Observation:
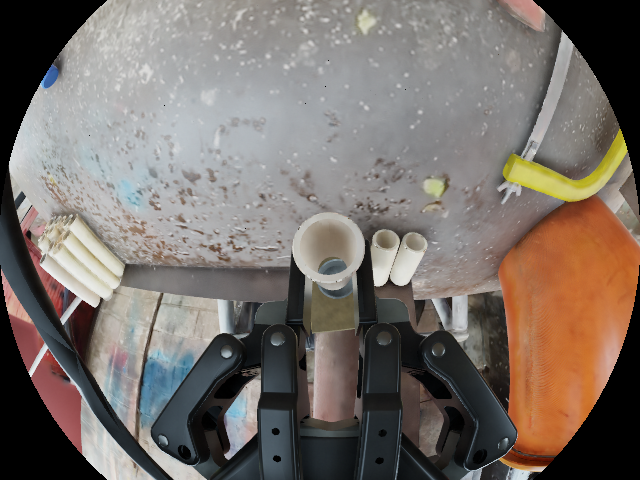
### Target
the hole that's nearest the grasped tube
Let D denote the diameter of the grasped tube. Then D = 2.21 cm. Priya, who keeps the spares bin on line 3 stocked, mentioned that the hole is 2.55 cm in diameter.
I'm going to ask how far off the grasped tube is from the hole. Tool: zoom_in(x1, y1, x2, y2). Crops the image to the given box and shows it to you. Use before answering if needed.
zoom_in(270, 180, 410, 320)
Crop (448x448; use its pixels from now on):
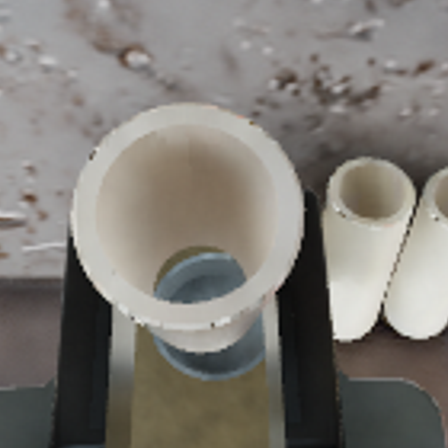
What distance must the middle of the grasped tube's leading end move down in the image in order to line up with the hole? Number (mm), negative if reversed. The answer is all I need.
-0.5
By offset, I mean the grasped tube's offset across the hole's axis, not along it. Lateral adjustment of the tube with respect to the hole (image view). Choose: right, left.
Right
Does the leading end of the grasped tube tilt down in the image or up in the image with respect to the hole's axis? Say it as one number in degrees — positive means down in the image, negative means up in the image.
-7
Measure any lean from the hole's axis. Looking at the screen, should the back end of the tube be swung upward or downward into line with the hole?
upward
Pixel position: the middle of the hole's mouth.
(214, 315)
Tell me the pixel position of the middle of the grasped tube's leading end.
(201, 292)
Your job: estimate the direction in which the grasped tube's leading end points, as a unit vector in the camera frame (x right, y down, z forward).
[0.08, 0.26, 0.96]
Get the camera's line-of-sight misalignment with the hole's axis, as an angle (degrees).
12
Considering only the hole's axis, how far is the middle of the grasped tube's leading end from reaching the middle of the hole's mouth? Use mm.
Can't tell exactly when looking along the axis: roughly 13 to 30 mm. A side view would help.
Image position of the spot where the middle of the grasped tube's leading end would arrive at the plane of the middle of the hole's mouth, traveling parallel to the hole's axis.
(204, 318)
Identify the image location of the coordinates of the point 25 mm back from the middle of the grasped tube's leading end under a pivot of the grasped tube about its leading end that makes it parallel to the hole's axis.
(196, 252)
